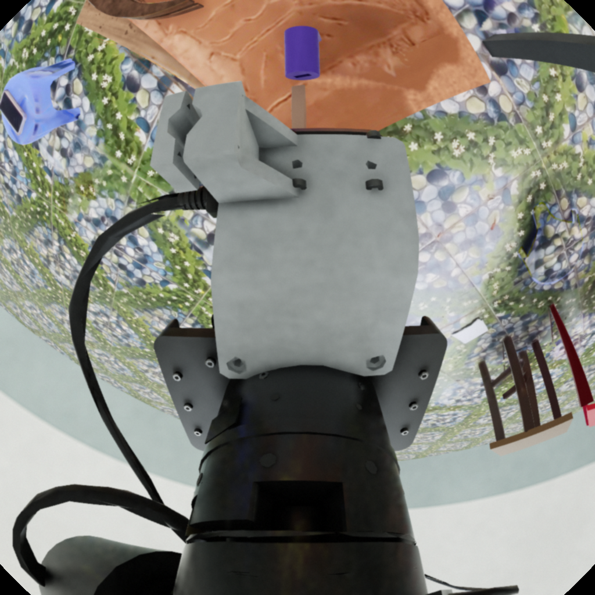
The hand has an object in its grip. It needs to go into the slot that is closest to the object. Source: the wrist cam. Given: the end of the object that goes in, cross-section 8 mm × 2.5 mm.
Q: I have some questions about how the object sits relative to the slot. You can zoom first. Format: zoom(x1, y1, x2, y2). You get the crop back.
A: zoom(250, 50, 350, 150)
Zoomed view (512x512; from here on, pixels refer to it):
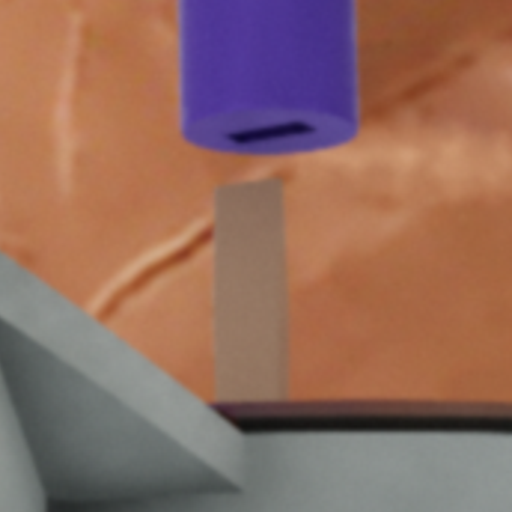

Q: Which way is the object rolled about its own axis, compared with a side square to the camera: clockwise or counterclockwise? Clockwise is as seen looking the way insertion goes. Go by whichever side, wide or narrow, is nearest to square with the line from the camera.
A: counterclockwise

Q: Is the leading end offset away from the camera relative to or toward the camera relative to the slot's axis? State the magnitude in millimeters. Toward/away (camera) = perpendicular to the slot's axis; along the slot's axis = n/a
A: away, 3.8 mm

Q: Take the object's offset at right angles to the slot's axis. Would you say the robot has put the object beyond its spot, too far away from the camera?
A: Yes
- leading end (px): (248, 182)
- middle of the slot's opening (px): (269, 132)
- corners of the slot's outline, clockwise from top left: (221, 136), (299, 121), (318, 130), (241, 143)
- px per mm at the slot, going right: 9.9
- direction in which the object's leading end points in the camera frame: [-0.02, -0.88, -0.48]
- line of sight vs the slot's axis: 73°
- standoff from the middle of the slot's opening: 4.7 mm
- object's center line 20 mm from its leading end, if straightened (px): (252, 355)
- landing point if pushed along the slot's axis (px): (247, 142)
